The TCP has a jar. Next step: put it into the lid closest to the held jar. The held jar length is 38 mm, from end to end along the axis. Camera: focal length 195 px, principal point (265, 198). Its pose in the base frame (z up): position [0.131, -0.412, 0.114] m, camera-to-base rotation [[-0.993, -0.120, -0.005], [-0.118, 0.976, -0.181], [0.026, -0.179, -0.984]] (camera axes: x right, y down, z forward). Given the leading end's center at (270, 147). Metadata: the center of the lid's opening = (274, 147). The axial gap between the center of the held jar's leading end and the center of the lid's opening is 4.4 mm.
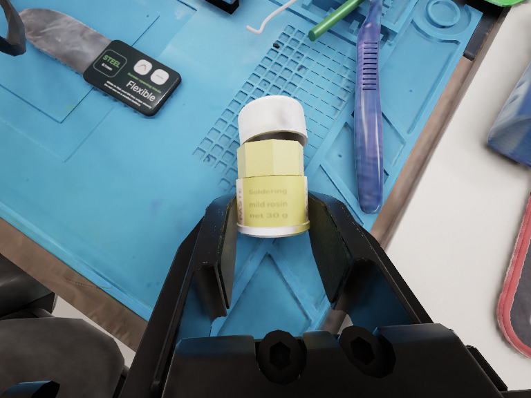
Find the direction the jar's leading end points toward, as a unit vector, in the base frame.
[0.16, -0.96, 0.22]
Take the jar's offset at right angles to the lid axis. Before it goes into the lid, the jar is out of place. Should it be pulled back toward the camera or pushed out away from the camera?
Pushed out
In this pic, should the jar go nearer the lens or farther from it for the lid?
Farther
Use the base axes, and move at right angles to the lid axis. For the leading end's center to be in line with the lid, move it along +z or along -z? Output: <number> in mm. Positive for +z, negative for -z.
-9.6
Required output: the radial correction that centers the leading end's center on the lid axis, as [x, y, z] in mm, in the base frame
[-3.0, -0.9, -9.6]
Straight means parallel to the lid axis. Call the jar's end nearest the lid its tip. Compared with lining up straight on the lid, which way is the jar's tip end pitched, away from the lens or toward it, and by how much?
Toward the lens, 11°
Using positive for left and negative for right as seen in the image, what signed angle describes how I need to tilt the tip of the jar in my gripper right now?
5°
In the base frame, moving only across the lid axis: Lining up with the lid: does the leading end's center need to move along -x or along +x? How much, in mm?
-x, 3.0 mm
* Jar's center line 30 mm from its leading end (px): (272, 212)
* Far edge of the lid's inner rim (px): (275, 158)
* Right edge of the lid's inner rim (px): (305, 142)
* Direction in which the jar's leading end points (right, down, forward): [-0.04, -1.00, -0.04]
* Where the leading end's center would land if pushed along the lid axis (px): (269, 139)
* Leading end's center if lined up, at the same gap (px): (275, 155)
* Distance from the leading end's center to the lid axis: 10.1 mm
